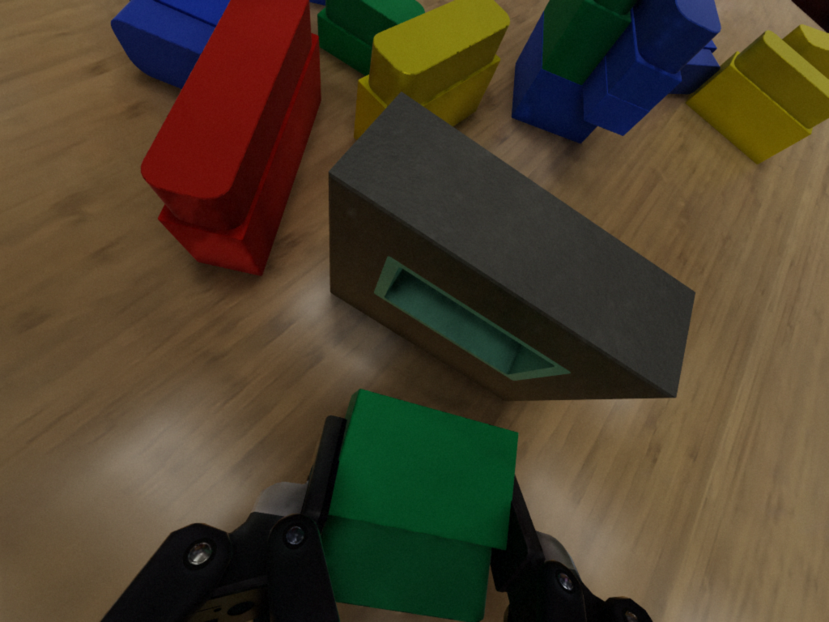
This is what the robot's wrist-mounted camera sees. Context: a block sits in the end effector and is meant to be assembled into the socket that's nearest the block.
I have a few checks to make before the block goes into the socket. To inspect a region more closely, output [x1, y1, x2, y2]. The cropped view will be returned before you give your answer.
[210, 132, 700, 622]
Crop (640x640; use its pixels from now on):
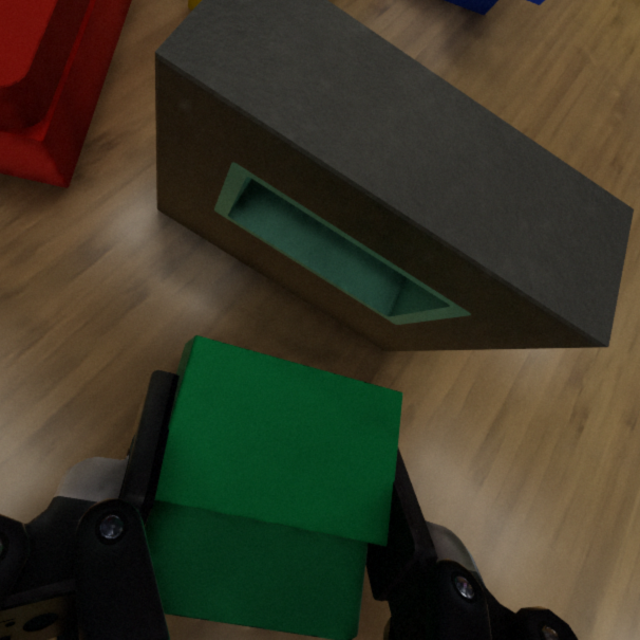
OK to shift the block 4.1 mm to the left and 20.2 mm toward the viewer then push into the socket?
No. Tilt the block's tail end 15.2° to the left, pivoting on its leading end. Then make that move, and push it straight in.
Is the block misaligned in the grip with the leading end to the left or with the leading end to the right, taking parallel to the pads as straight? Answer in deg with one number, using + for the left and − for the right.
-0.2
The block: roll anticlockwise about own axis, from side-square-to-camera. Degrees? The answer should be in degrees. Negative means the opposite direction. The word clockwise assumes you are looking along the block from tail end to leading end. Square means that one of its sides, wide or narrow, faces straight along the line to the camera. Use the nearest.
-17.9
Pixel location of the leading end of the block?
[287, 366]
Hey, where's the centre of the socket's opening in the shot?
[327, 256]
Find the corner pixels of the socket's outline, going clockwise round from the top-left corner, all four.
[247, 175], [451, 306], [388, 317], [227, 215]
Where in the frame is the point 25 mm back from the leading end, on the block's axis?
[269, 454]
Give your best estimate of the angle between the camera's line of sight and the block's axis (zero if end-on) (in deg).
84.5
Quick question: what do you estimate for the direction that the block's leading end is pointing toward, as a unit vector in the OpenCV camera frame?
[0.23, -0.90, 0.38]
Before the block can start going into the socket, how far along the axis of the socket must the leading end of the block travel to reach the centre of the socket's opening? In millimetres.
31.0 mm
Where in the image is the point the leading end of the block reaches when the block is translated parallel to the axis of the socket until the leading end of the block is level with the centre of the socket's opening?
[328, 282]
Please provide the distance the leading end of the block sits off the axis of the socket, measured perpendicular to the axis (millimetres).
20.6
